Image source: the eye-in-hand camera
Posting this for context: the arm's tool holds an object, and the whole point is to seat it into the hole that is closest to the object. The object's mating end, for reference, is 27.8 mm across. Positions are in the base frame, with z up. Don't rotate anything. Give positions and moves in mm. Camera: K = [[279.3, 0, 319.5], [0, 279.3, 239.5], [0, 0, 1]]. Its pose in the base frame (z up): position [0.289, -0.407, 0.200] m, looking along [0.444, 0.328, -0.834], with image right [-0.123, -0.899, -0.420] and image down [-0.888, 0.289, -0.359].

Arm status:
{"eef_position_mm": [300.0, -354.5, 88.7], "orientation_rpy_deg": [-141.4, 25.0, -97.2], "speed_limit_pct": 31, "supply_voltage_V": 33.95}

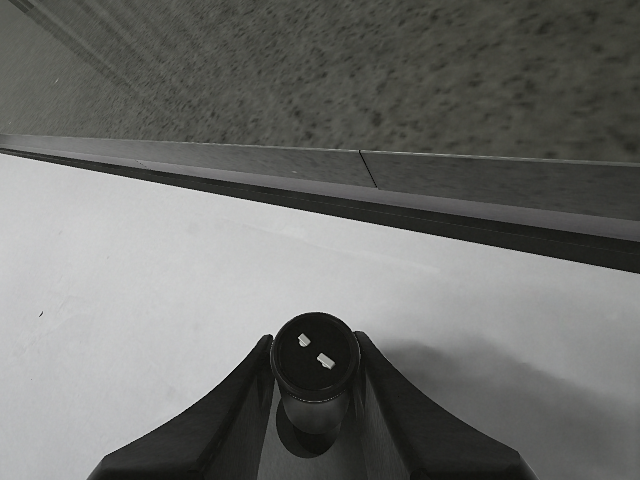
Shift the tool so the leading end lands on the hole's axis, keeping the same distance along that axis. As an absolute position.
[293.7, -350.1, 91.0]
